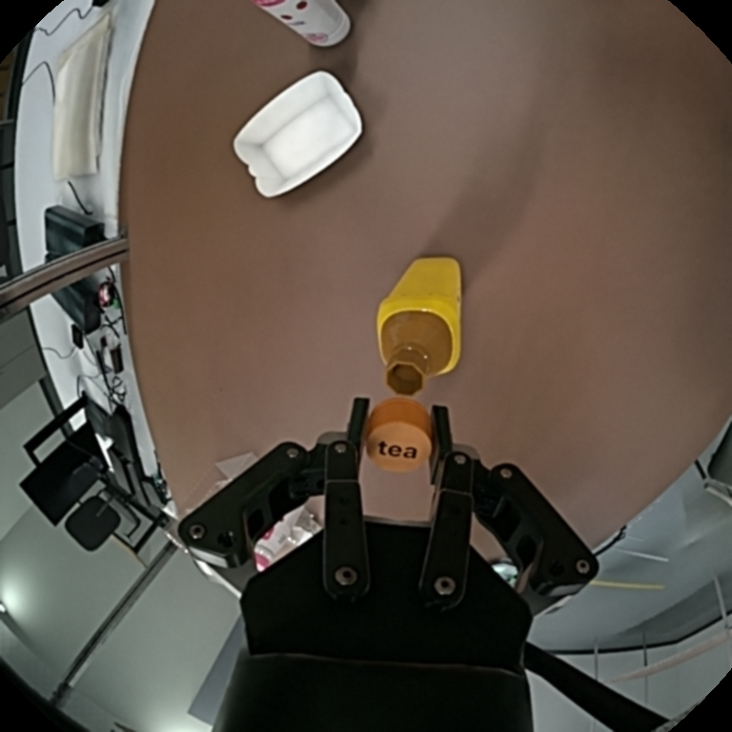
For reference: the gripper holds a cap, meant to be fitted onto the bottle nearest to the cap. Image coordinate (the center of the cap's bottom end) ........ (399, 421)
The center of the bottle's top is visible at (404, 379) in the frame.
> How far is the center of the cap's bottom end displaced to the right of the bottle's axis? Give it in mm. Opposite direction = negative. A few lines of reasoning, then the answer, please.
Leading end at (399, 421), bottle at (404, 379)
Gap along the axis ≈ 35.7 mm
Pushed straight on, it lands at (411, 383)
Its miss has a component of 7.6 px to the right
Scale that way ≈ 1.68 px/mm
Offset = 7.6 / 1.68 = 4.5 mm
Final answer: +4.5
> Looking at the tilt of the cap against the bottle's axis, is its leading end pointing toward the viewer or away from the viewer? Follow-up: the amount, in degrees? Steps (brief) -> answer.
If it were straight, the cap would be seen about 41° from end-on
It's seen about 37° from end-on
Its tail end leans 41 - 37 = 4° toward the viewer, so its leading end points away from the viewer
Final answer: away, 4°
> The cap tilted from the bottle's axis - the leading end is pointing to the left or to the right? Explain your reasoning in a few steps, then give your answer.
Leading end at (399, 421)
20 mm back along its center line: (398, 448)
If it were straight, that would be at (391, 449)
The difference has a component of 6.5 px to the right
At about 2.17 px/mm, that's 6.5 / 2.17 = 3.0 mm
Its tail end leans asin(3.0 / 20) = 9° that way, so its leading end points to the left
Final answer: left
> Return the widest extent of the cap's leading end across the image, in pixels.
61 px
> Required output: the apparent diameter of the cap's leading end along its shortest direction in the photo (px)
49 px
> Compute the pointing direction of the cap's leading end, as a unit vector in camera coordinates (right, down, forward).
[0.11, -0.46, 0.88]
